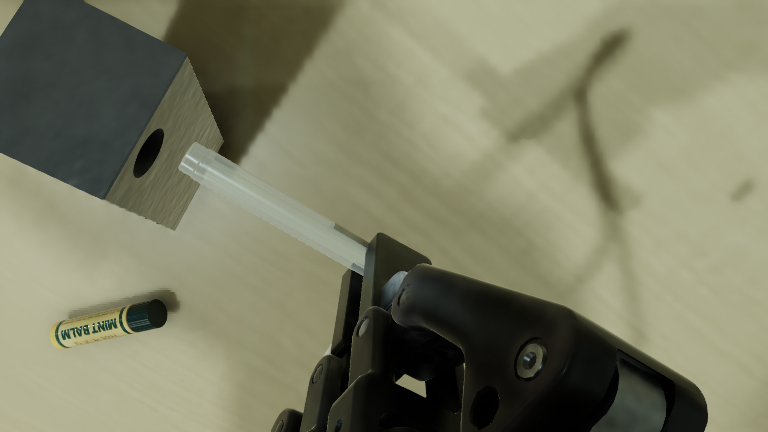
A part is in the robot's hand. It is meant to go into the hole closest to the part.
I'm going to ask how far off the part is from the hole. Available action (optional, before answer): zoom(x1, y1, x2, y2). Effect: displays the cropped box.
zoom(70, 0, 290, 220)
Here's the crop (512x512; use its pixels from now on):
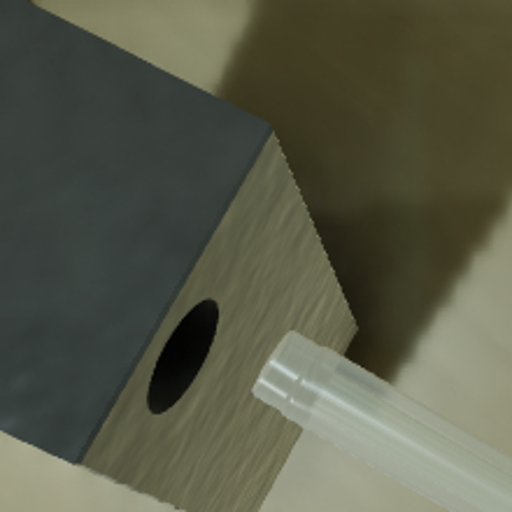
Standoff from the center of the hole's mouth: 10 mm
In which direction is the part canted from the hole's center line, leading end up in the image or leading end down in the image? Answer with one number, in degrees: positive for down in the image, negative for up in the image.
-5
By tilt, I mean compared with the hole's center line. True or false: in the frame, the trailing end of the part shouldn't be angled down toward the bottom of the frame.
True
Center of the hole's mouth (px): [184, 356]
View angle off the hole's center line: 73°
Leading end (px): [271, 361]
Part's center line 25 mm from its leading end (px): [447, 463]
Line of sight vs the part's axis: 84°
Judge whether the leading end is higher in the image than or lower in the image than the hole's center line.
Higher
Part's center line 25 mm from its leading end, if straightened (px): [454, 450]
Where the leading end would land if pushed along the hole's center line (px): [193, 323]
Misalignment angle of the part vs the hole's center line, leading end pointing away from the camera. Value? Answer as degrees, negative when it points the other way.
-9
